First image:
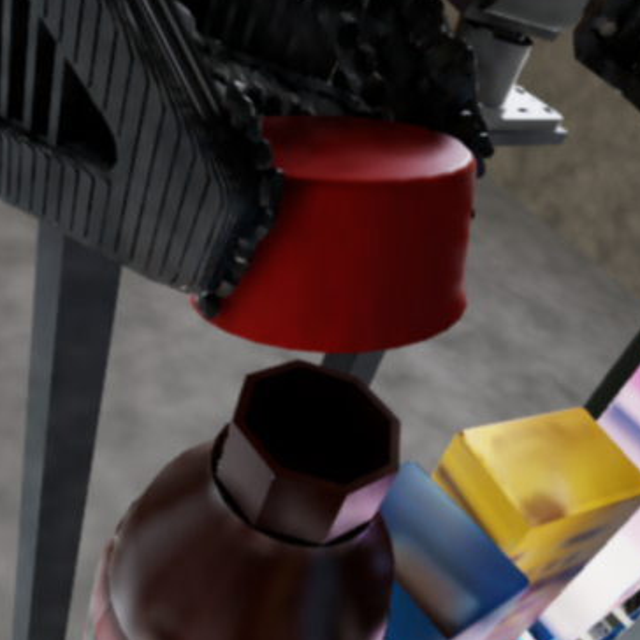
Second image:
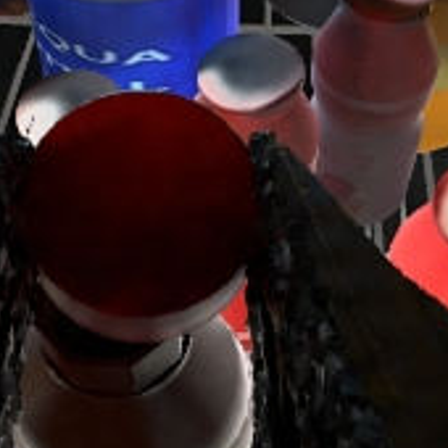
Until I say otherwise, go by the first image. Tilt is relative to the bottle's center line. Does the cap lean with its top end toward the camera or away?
away
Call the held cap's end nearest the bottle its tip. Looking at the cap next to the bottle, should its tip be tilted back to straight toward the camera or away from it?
Its tip should be tilted back away from the camera.
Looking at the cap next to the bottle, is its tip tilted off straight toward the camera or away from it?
Its tip is tilted off toward the camera.
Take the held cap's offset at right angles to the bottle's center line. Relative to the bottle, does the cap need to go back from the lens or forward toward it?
Back from the lens, 5.1 mm.
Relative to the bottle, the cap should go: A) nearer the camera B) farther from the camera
B
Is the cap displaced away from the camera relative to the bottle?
No
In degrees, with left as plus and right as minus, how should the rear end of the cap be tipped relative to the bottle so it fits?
-17°
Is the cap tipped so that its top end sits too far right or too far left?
left
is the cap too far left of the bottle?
yes
